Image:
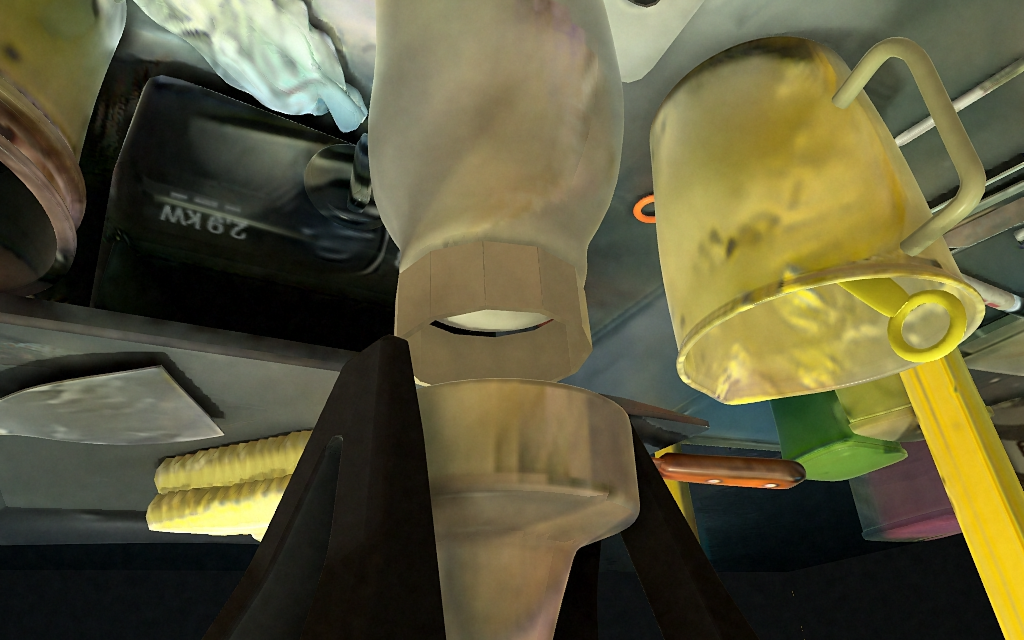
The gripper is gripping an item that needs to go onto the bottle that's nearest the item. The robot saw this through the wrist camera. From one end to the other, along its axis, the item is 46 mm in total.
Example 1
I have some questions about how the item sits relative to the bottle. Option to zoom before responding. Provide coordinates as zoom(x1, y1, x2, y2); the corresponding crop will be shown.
zoom(190, 60, 770, 640)
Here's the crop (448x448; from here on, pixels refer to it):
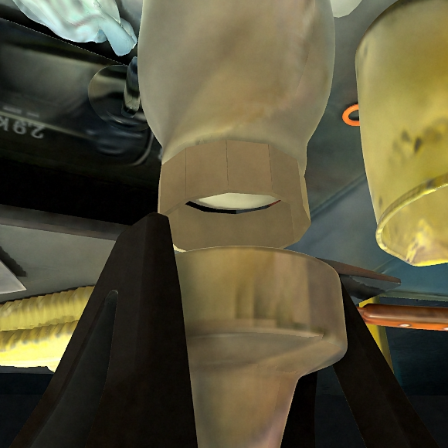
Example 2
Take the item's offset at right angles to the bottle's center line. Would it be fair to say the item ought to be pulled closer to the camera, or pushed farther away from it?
pushed
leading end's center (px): [237, 282]
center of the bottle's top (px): [233, 229]
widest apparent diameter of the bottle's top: 151 px
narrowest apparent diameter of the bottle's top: 69 px
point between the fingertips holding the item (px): [237, 251]
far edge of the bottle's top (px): [235, 259]
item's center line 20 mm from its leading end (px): [242, 378]
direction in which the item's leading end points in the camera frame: [-0.06, -0.86, 0.51]
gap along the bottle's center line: 18.1 mm
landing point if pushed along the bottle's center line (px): [234, 210]
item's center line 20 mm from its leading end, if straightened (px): [242, 378]
